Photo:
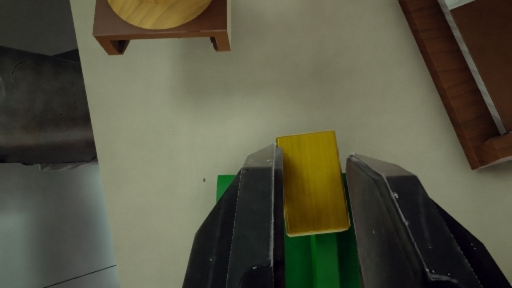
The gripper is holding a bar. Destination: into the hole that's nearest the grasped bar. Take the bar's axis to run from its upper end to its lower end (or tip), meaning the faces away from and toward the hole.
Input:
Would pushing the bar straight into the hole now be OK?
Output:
Not yet. Roll the bar 5° clockwise, as seen from its upper end. Move the bar 6.6 mm to the left and 16.4 mm toward the bottom of the picture. Then guide it straight in.
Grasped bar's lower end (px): (308, 188)
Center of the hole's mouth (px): (286, 247)
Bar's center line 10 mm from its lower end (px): (310, 183)
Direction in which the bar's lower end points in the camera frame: [0.07, 0.25, 0.97]
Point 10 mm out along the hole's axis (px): (287, 246)
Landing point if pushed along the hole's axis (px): (306, 192)
